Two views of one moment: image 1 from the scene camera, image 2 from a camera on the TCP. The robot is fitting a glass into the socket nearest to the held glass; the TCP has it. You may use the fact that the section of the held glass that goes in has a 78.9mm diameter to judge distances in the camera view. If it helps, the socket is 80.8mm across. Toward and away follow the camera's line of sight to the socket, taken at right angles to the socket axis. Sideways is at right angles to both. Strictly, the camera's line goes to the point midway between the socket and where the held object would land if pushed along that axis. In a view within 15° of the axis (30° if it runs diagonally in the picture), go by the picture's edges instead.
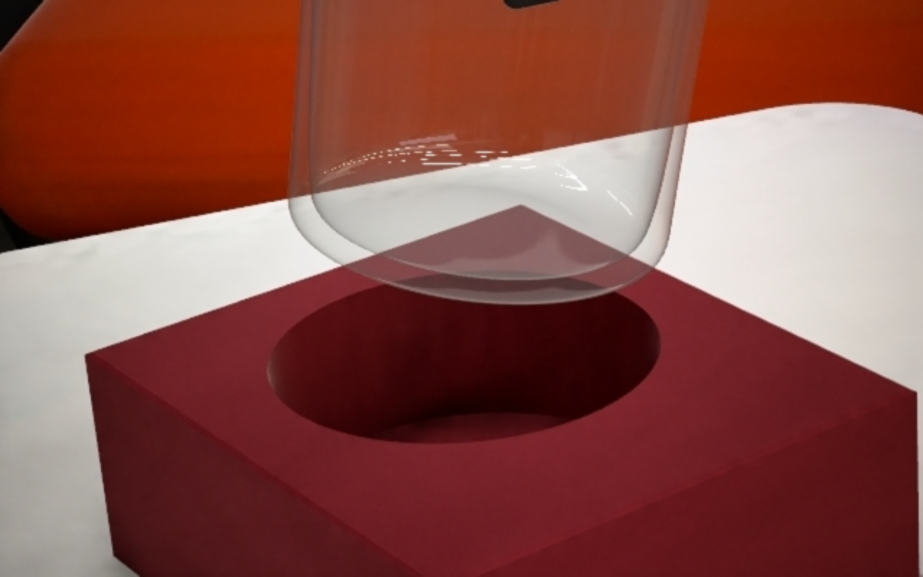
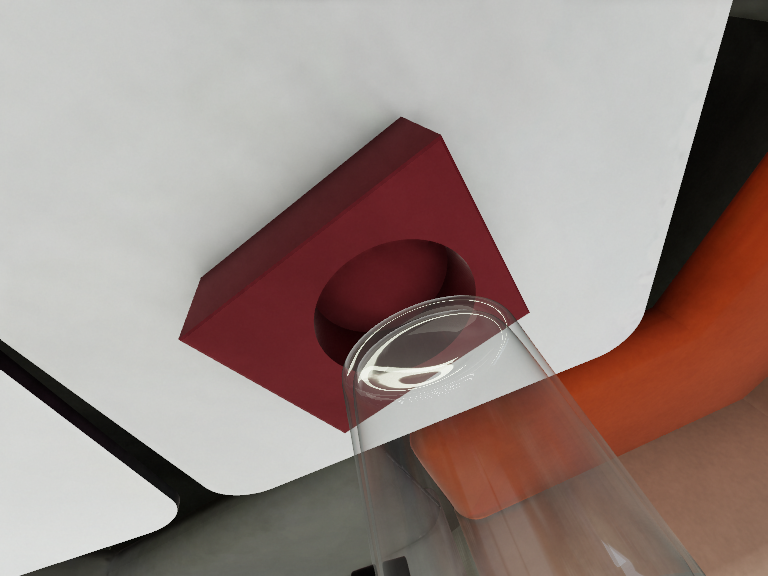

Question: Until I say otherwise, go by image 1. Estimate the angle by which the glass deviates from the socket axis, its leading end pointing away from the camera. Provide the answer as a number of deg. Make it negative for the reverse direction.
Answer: 0

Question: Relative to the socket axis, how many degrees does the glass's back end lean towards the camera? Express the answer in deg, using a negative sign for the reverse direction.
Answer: 0

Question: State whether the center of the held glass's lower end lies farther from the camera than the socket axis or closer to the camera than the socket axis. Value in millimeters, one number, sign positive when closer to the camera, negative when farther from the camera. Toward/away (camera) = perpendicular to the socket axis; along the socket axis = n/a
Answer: -6.3

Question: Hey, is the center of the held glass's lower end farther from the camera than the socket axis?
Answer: yes

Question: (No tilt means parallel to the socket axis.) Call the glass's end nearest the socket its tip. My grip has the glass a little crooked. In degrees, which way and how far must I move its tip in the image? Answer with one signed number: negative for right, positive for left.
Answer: -10°

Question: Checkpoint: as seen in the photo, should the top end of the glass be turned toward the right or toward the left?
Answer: left

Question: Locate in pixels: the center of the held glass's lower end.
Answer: x=476, y=234

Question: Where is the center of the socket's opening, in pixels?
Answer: x=463, y=351

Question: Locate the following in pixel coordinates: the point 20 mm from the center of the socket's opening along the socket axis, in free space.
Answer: x=456, y=262

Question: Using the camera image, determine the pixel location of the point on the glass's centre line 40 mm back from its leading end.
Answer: x=497, y=48

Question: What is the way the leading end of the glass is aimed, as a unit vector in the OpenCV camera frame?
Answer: [-0.11, 0.91, 0.40]

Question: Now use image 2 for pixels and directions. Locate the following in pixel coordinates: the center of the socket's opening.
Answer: x=398, y=315

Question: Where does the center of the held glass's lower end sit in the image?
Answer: x=427, y=353

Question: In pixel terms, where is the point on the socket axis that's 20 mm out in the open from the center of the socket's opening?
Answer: x=411, y=343

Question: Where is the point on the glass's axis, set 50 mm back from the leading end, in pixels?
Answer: x=479, y=475

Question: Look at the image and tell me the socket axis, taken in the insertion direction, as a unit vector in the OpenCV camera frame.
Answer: [-0.25, -0.55, 0.80]

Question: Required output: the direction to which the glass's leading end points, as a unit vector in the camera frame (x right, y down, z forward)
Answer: [-0.26, -0.69, 0.68]

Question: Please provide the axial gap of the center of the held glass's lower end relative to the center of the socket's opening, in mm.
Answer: 23.2 mm

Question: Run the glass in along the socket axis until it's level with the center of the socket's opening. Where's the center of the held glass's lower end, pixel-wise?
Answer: x=410, y=320

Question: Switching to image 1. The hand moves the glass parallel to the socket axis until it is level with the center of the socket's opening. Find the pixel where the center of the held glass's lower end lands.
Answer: x=484, y=336

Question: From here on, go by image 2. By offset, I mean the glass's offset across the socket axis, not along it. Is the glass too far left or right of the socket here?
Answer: right

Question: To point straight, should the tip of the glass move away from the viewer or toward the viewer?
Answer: away

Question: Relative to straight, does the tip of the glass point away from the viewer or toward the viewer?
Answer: toward
